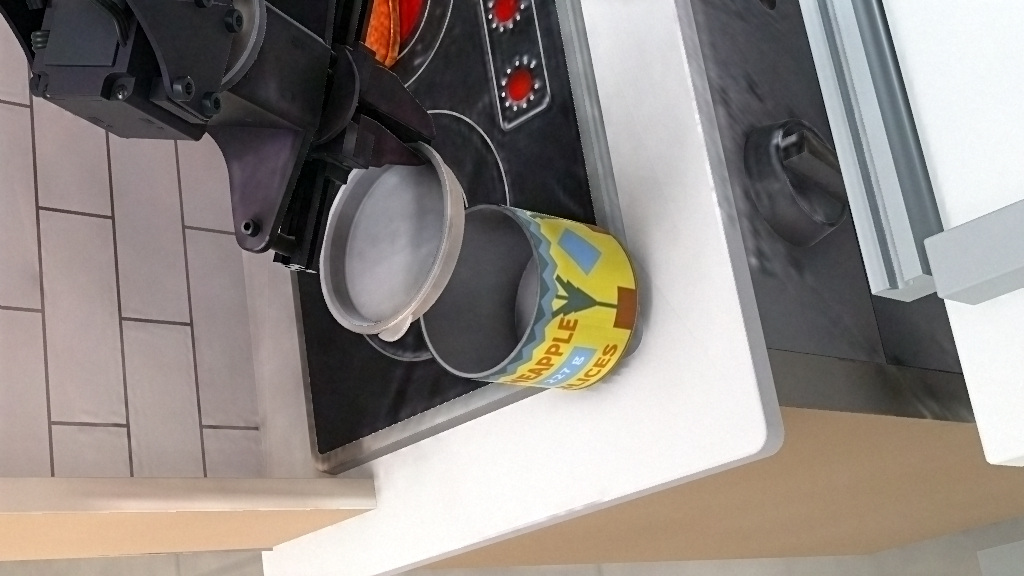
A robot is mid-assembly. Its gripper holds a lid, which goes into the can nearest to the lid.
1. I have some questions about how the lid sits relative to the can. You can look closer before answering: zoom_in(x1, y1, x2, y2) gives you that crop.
zoom_in(270, 30, 710, 470)
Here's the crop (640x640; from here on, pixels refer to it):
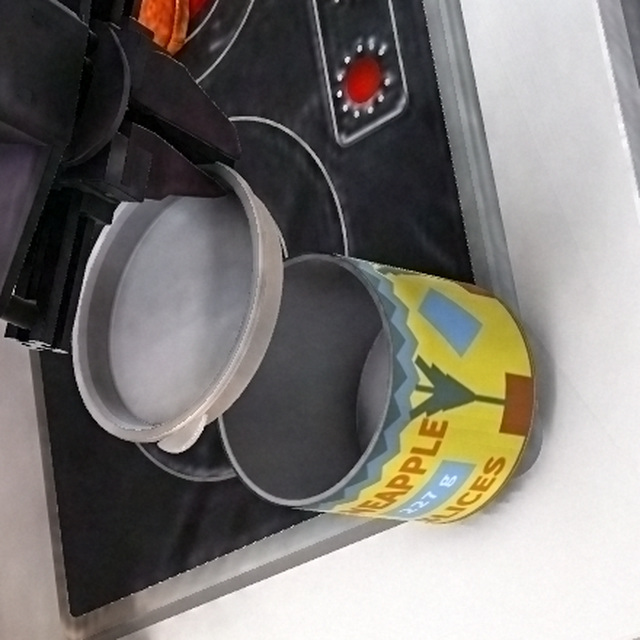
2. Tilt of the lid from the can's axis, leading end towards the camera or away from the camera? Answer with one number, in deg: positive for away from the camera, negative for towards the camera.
-2.6
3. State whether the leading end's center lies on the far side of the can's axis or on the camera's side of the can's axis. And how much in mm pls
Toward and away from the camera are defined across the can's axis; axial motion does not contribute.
14 mm to the camera's side
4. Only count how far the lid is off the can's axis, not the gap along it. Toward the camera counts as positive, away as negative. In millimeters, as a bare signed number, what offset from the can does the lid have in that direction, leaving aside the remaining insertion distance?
14
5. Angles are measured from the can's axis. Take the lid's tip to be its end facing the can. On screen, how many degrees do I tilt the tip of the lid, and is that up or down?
6.4°, up
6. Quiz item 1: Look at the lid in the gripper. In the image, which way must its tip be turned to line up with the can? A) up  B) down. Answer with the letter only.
A
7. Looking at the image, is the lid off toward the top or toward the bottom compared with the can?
It's off toward the top of the image.
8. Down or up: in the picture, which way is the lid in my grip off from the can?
up
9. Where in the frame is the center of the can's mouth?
[300, 379]
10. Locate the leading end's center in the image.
[195, 308]
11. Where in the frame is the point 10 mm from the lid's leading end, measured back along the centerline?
[161, 297]
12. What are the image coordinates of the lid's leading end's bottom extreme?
[161, 434]
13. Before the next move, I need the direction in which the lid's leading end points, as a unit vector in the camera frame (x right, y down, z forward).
[0.71, 0.23, 0.66]
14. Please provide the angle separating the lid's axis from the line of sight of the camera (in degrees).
53.0
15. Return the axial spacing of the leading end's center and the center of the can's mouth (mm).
49
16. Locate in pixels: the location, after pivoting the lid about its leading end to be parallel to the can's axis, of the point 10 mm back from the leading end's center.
[161, 302]
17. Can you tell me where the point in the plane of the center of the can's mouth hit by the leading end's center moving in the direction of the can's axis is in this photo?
[349, 337]
